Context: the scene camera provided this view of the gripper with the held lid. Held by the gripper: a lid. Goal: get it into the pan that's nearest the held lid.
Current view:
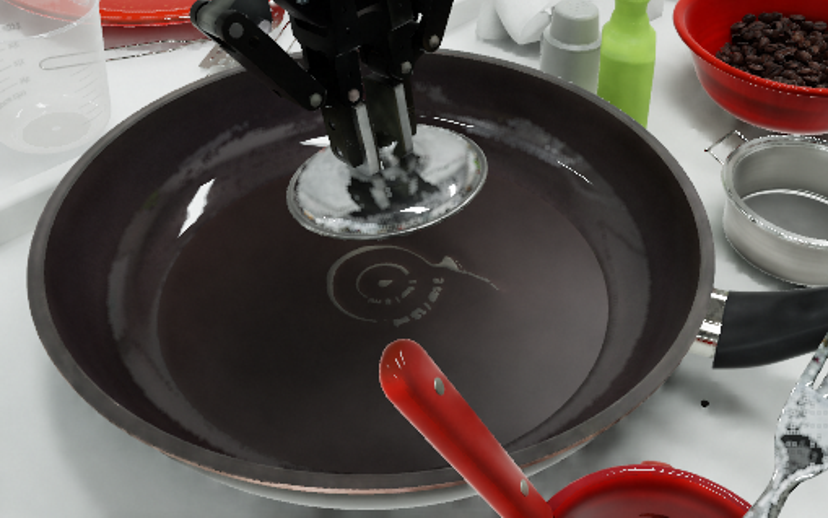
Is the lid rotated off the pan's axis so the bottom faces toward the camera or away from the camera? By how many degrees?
Toward, 4.7°
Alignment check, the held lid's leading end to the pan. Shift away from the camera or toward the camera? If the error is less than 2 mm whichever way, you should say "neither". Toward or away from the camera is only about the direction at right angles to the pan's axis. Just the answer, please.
Toward
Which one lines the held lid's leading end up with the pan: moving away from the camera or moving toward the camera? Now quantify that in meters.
Toward, 0.005 m
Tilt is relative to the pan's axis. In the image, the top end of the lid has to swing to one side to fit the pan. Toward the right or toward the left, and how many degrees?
Toward the right, 8.6°
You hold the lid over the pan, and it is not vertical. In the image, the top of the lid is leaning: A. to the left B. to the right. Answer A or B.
A
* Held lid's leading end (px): (388, 180)
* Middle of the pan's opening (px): (388, 207)
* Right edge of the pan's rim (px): (692, 199)
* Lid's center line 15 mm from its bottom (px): (382, 153)
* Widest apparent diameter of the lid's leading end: 203 px
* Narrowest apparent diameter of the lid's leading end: 108 px
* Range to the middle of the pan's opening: 45.4 cm
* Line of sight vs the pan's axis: 51.0°
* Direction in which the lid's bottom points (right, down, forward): [0.09, 0.82, 0.56]
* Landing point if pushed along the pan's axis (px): (388, 201)
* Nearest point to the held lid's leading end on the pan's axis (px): (387, 186)
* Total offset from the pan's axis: 0.005 m
